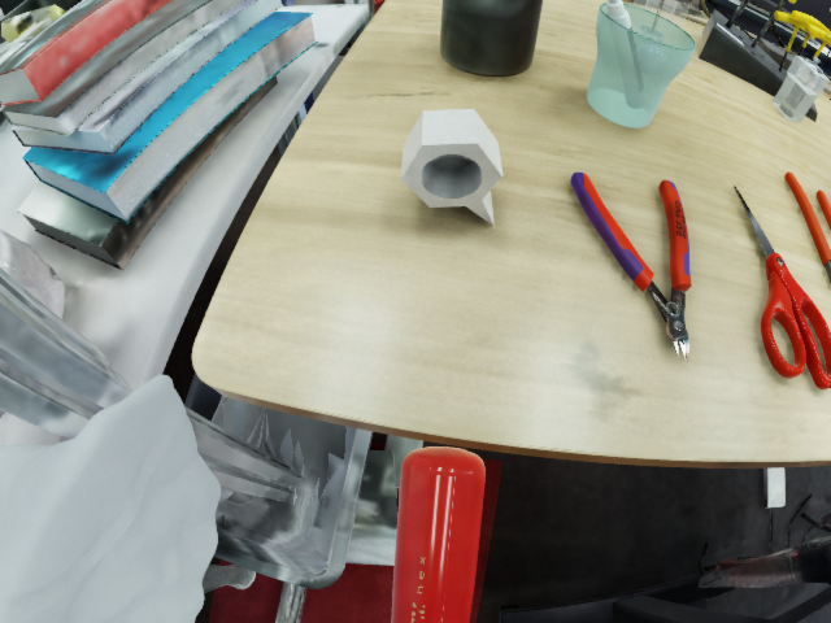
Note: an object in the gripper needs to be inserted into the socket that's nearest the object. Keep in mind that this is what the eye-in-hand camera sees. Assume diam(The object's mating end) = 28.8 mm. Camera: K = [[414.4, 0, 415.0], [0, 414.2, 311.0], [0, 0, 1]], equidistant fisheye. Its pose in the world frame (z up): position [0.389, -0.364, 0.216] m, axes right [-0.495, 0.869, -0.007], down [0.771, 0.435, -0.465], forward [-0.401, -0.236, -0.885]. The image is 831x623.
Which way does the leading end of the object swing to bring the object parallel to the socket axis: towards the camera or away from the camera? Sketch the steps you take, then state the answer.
If it were straight, the object would be seen about 81° from end-on
It's seen about 96° from end-on
Its rear end leans 96 - 81 = 15° away from the camera, so its leading end points towards the camera
Answer: away
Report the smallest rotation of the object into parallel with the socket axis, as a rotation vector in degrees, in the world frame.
[7, -13, 2]
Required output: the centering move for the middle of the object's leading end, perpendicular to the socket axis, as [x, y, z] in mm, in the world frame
[-1.4, 2.7, -0.1]
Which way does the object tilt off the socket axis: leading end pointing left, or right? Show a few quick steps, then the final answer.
Leading end at (445, 447)
50 mm back along its center line: (433, 582)
If it were straight, that would be at (441, 593)
The difference has a component of 9.1 px left
At about 3.0 px/mm, that's 9.1 / 3.0 = 3.0 mm
Its rear end leans asin(3.0 / 50) = 3° that way, so its leading end points right
Answer: right
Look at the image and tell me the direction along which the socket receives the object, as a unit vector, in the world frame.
[-0.89, -0.46, 0.00]
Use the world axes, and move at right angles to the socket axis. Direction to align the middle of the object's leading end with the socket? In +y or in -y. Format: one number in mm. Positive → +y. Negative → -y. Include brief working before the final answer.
Move right ≈ 3.1 mm, along [-0.46, 0.88, 0.07]
Move away from the camera ≈ 0.3 mm, along [-0.03, 0.06, -1.00]
y: 3.1 × 0.88 + 0.3 × 0.06 = 2.7 mm
Answer: 2.7
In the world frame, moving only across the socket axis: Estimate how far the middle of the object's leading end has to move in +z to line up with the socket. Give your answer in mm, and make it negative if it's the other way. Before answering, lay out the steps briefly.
Move right ≈ 3.1 mm, along [-0.46, 0.88, 0.07]
Move away from the camera ≈ 0.3 mm, along [-0.03, 0.06, -1.00]
z: 3.1 × 0.07 + 0.3 × -1.0 = -0.1 mm
Answer: -0.1
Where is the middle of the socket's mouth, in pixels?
(451, 177)
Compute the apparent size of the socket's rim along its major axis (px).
62
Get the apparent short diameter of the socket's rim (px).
44
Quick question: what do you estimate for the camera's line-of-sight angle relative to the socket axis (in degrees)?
44
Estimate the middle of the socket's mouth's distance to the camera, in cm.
20.3 cm
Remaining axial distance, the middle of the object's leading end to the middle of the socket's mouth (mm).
124.2 mm
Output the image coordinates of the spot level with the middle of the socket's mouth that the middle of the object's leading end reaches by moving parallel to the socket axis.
(445, 177)
